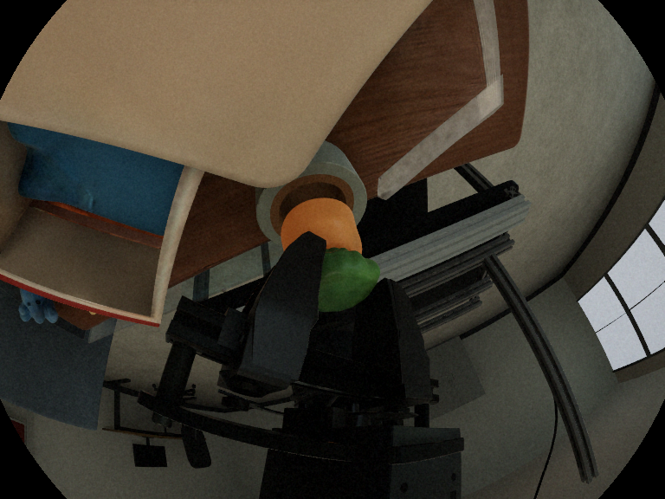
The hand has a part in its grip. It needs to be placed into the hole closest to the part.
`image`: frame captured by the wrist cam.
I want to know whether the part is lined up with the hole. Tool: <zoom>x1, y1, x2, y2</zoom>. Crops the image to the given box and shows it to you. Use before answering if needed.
<zoom>170, 70, 430, 330</zoom>
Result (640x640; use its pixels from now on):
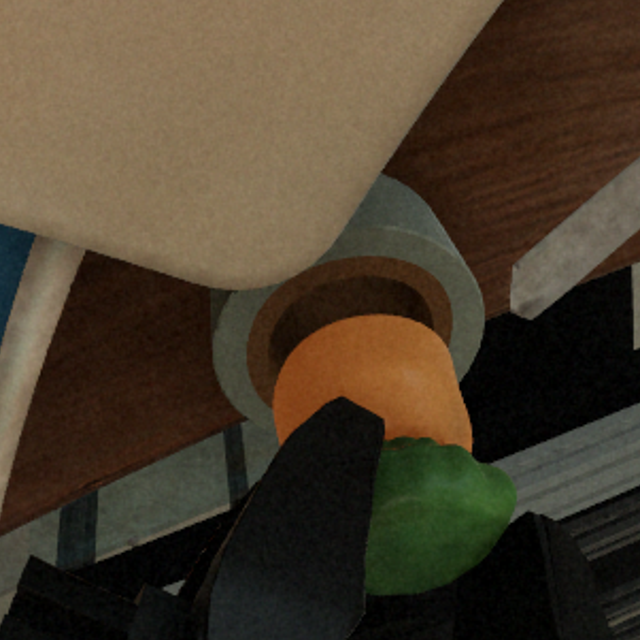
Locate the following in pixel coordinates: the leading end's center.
(366, 396)
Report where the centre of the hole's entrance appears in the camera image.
(353, 349)
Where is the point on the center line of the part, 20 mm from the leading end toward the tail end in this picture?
(387, 460)
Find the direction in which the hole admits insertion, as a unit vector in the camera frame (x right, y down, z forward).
[-0.25, -0.73, 0.63]
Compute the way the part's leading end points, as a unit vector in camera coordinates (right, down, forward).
[-0.23, -0.62, 0.75]
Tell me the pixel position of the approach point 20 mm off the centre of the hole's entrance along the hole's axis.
(371, 408)
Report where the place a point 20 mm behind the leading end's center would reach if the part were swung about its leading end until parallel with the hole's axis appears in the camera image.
(390, 472)
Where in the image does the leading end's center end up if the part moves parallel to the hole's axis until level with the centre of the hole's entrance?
(344, 325)
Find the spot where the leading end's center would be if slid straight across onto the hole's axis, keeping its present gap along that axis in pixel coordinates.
(375, 420)
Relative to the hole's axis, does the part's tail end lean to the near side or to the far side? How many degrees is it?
9.3° to the near side
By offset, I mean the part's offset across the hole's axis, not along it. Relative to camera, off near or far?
Near
